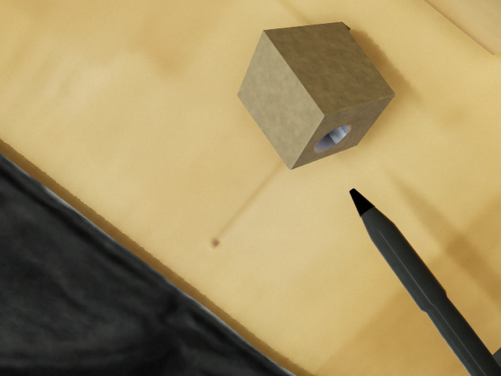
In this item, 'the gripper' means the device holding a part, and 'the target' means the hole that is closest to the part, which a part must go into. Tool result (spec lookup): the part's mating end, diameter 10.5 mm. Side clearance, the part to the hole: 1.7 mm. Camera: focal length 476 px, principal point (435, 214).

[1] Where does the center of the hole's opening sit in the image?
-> (332, 138)
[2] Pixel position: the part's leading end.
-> (351, 189)
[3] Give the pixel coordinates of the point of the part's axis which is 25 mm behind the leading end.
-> (393, 247)
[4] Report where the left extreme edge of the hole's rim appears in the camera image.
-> (316, 149)
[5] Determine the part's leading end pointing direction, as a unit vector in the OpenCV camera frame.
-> [-0.60, -0.80, 0.07]
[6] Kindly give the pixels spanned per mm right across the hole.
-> 2.9
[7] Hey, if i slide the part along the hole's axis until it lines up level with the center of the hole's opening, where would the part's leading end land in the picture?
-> (322, 148)
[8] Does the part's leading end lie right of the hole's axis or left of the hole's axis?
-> Left
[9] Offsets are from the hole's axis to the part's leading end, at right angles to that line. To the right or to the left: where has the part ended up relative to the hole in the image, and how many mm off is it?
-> To the left, 5.1 mm
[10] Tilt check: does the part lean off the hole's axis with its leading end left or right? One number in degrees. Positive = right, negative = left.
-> -1
